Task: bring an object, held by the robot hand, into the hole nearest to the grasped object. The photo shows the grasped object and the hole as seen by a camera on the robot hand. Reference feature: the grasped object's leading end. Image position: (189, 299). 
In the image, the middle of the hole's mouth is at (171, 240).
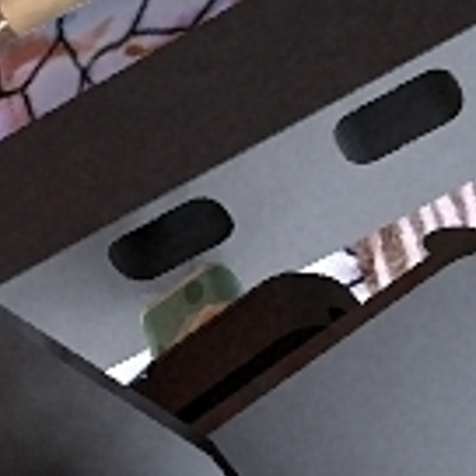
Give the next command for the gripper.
Tilt the object's back end 3° left and 12° farther from the camera, pivoting on its leading end. Turn it 4° clockwise, as seen from its back end. Move the object 5 mm closer to the camera. Then guide it straight in.

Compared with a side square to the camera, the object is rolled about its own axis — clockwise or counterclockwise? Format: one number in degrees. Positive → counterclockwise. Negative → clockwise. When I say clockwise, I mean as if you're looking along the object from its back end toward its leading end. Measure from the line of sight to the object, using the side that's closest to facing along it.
+19
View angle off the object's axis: 40°
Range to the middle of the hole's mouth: 23.4 cm
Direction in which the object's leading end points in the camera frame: [-0.24, -0.51, 0.83]
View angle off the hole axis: 48°
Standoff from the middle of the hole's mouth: 14 mm
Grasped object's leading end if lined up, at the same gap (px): (183, 285)
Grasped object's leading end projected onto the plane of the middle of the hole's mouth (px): (176, 254)
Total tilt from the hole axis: 12°
